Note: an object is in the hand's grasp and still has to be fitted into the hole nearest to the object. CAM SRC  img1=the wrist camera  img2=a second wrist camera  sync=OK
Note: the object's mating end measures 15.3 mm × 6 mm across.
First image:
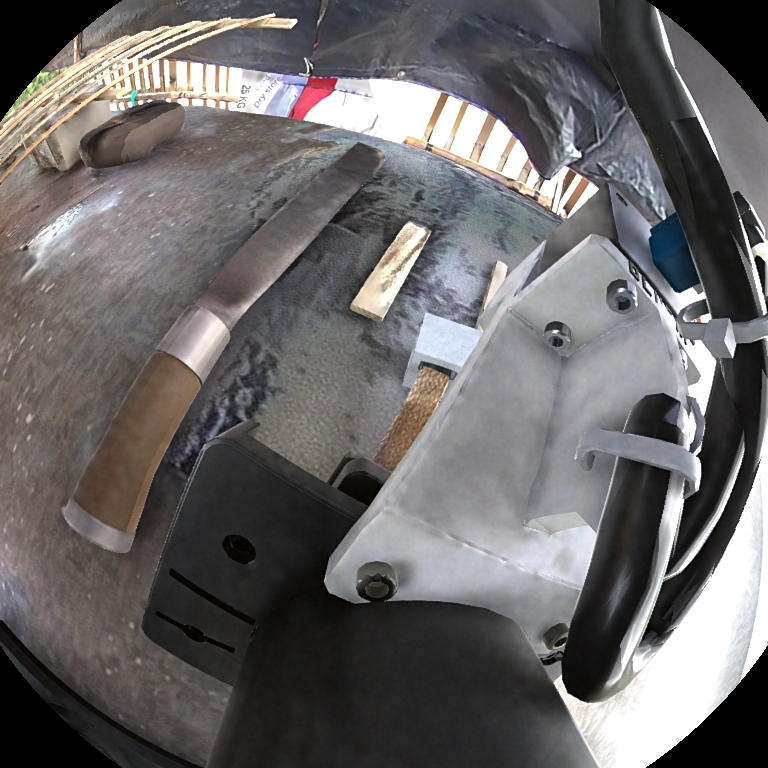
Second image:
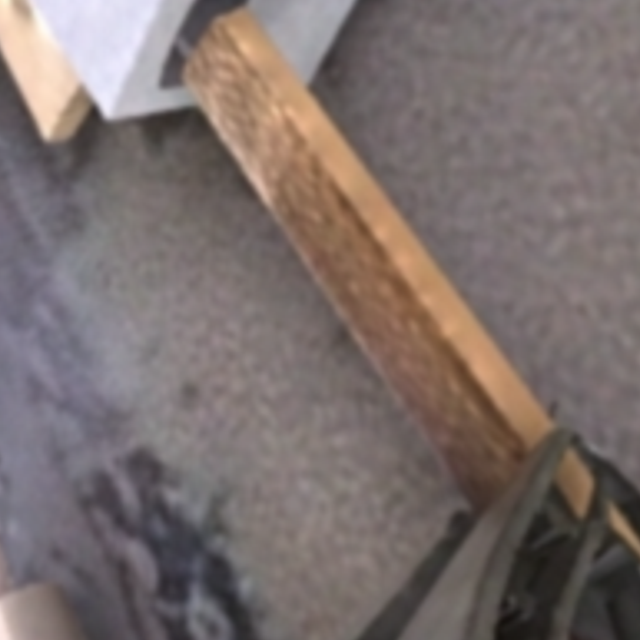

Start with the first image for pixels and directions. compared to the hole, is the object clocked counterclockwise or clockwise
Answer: counterclockwise
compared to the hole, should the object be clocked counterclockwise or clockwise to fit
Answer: clockwise
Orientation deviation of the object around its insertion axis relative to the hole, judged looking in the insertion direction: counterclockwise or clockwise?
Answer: counterclockwise
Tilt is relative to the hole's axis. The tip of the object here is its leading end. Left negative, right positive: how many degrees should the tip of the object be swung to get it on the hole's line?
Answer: -12°
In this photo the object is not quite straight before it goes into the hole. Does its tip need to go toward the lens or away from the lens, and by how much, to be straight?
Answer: Away from the lens, 7°
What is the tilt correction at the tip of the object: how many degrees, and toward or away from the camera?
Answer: 7° away from the camera
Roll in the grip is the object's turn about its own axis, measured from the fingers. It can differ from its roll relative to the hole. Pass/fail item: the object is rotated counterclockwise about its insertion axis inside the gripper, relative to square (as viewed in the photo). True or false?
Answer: True
